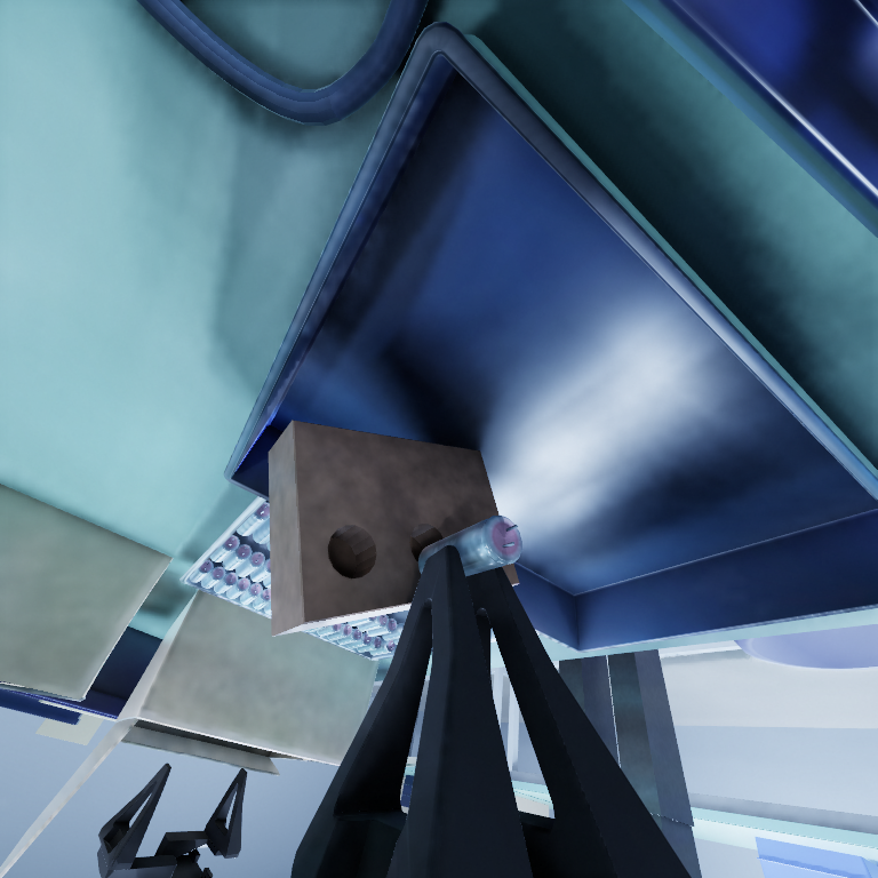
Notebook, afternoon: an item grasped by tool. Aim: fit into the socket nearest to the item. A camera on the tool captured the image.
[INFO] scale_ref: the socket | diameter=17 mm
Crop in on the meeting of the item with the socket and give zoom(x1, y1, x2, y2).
zoom(380, 470, 570, 660)
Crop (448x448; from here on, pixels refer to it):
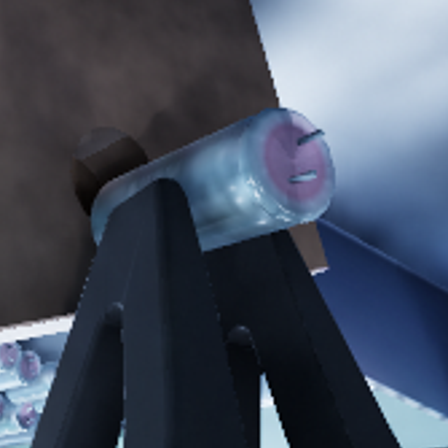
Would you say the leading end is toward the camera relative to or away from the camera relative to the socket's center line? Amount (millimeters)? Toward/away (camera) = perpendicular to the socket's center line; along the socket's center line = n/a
Toward, 4.4 mm
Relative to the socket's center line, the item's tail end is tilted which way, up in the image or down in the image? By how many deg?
Down, 1°
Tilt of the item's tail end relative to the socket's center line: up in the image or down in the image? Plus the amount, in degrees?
Down, 1°
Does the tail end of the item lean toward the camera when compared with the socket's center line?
Yes
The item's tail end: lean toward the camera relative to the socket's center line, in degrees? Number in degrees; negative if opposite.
10
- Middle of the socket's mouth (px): (115, 179)
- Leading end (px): (127, 223)
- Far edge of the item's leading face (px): (161, 207)
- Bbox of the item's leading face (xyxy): [88, 178, 165, 270]
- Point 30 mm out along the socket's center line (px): (245, 117)
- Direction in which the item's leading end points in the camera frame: [-0.50, 0.43, 0.75]
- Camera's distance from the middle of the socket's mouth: 14.6 cm
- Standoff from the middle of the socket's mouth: 3.8 mm
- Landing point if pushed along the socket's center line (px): (112, 230)
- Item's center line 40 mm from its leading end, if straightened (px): (325, 140)
